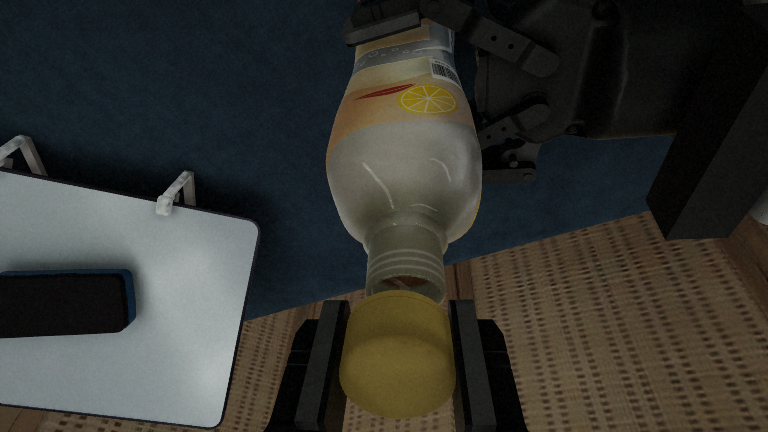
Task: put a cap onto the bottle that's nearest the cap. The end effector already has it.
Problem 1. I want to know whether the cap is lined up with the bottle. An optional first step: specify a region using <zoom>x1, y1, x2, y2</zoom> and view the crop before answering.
<zoom>310, 182, 560, 432</zoom>
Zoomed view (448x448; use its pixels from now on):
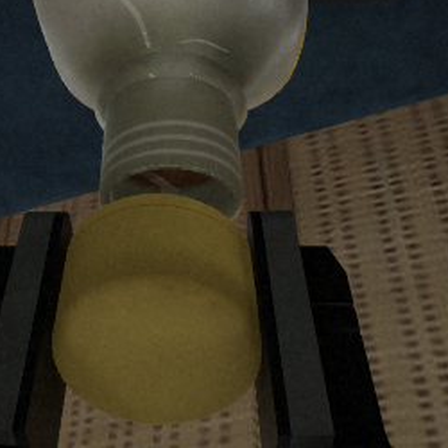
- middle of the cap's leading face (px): (159, 266)
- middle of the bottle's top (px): (170, 204)
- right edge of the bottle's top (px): (243, 205)
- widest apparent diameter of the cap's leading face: 186 px
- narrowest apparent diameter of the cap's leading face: 139 px
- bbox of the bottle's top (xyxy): [98, 163, 243, 239]
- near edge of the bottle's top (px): (171, 162)
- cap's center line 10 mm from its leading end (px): (157, 313)
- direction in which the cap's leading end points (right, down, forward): [0.06, -0.47, 0.88]
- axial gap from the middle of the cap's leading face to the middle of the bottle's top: 12.9 mm
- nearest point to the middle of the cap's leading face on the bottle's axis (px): (170, 271)
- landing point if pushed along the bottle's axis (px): (160, 198)
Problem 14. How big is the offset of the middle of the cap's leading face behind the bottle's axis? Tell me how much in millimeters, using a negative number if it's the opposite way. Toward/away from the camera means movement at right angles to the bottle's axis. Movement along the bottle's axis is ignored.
-1.8
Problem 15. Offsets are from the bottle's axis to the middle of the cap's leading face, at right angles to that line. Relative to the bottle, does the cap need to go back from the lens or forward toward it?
Back from the lens, 1.8 mm.
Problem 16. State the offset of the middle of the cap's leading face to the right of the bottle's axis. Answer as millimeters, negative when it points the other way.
-1.8
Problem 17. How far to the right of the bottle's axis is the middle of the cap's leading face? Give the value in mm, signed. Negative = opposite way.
-1.8
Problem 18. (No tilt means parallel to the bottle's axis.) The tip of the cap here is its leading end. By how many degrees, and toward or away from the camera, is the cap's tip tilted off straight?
19 degrees, away from the camera.
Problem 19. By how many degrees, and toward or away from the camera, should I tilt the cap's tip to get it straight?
19 degrees, toward the camera.
